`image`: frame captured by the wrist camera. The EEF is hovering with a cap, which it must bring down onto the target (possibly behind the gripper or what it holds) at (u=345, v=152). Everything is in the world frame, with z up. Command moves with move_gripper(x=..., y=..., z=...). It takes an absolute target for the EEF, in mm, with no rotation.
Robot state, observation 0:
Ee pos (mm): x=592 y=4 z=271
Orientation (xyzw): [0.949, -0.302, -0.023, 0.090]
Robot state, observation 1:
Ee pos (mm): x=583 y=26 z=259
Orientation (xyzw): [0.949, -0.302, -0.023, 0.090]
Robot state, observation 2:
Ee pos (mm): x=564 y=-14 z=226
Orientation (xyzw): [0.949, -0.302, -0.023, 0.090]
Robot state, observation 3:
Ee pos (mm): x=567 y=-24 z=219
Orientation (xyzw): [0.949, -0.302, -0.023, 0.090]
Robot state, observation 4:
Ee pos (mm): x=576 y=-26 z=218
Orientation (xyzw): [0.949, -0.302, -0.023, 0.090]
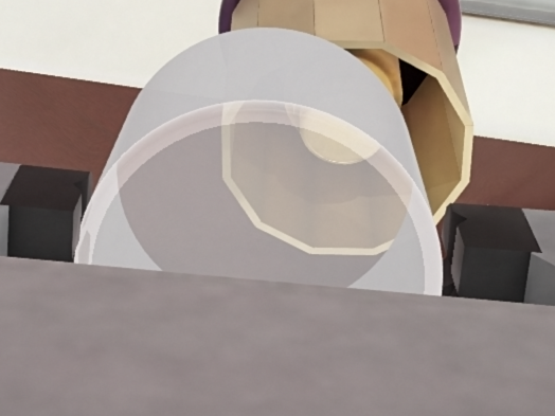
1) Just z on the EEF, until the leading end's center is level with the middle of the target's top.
move_gripper(x=576, y=-26, z=211)
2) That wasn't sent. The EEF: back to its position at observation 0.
move_gripper(x=592, y=4, z=271)
